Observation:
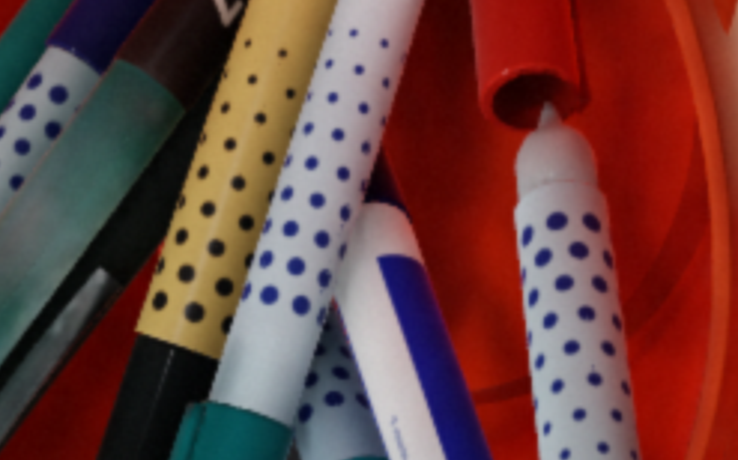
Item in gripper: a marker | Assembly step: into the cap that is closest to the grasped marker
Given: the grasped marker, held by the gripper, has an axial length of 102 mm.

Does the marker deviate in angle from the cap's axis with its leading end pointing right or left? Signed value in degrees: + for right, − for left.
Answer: 0
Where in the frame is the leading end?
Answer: [548, 104]
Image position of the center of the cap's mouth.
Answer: [532, 101]
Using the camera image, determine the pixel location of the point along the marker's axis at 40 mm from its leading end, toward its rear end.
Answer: [583, 404]
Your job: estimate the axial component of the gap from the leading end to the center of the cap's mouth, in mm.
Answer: 0.9 mm
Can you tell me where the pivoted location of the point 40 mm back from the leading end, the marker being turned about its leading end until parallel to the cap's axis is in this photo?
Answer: [583, 405]
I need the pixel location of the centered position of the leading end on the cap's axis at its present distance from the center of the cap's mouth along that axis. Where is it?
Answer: [533, 107]
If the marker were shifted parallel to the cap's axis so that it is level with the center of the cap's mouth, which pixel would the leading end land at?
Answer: [547, 98]
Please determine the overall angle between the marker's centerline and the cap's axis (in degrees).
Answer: 0°
